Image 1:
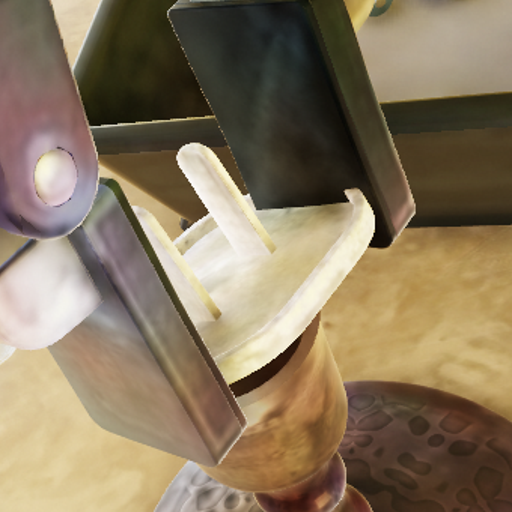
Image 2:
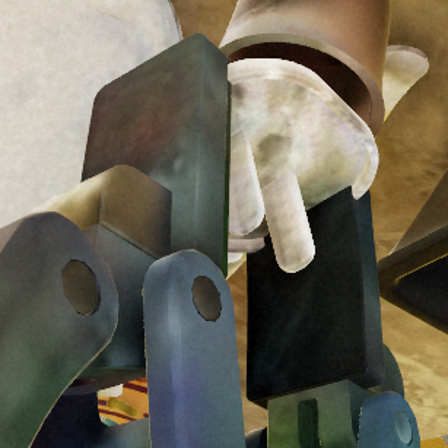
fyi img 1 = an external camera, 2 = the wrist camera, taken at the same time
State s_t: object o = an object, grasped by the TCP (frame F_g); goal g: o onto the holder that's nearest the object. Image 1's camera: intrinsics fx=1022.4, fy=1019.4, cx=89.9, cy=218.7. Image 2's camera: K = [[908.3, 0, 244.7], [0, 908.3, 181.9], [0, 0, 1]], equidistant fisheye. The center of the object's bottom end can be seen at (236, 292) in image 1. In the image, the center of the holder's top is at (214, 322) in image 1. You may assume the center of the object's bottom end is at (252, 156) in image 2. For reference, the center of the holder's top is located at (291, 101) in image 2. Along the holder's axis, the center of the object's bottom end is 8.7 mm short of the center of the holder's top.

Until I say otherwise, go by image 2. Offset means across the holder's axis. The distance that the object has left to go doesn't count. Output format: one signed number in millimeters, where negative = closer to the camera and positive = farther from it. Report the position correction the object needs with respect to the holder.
-5.1
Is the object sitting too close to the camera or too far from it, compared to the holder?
Too far
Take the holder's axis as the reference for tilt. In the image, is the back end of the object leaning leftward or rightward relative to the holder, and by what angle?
Rightward, 21°
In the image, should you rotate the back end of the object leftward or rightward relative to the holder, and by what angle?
Leftward, 21°
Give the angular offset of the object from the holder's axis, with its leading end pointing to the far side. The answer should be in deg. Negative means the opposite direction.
11
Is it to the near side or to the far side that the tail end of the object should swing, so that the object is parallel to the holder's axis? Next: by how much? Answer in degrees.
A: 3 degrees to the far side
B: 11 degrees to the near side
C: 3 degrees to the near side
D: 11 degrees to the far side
D
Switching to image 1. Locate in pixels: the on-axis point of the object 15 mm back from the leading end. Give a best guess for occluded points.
(175, 202)
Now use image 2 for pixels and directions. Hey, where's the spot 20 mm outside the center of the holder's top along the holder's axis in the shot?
(264, 202)
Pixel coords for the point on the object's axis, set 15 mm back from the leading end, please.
(268, 228)
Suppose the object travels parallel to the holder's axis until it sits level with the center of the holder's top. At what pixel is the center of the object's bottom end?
(264, 115)
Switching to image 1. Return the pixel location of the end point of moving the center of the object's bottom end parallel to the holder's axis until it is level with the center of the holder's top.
(255, 330)
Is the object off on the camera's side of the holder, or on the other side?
the camera's side
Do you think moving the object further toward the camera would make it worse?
Yes
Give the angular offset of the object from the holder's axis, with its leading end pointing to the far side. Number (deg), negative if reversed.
-23
